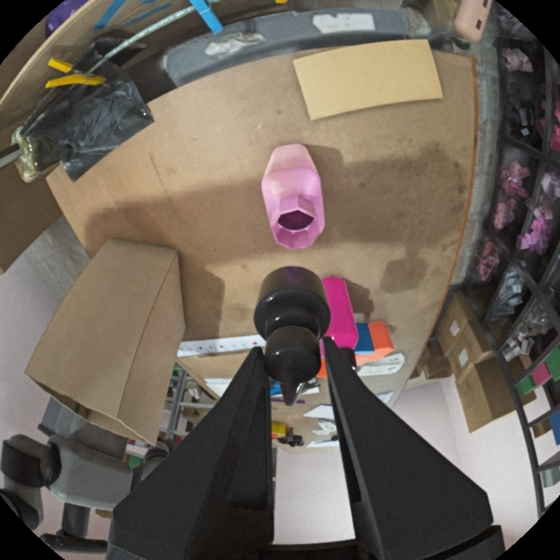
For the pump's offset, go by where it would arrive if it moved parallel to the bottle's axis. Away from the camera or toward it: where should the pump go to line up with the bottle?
Toward it

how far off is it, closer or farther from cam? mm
farther, 17.9 mm

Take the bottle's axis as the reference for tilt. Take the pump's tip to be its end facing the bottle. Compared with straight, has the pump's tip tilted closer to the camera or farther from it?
Farther from the camera.

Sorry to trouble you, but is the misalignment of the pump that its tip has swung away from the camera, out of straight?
Yes

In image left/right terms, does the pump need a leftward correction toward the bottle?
No

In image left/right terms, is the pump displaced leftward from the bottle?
Yes
